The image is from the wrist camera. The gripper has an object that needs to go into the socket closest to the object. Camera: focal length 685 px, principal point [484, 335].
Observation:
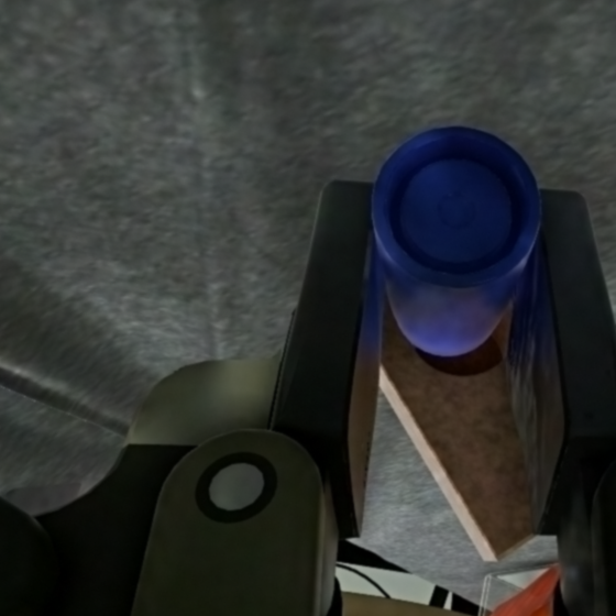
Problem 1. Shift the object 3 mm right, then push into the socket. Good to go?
Not yet. Tilt the object's back end 8° away from the camera, pivoting on its leading end. Then make that move, and guide it straight in.
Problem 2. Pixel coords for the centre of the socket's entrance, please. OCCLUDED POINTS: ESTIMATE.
[462, 321]
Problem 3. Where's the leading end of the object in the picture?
[447, 304]
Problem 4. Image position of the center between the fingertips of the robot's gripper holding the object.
[448, 249]
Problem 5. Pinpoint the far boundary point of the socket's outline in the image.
[466, 270]
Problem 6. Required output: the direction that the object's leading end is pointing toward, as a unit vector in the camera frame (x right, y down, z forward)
[-0.07, 0.16, 0.98]
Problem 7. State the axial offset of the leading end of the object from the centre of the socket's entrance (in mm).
8
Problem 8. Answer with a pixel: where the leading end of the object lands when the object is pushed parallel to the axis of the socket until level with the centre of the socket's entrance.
[446, 321]
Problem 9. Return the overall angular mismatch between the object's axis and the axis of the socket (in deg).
8
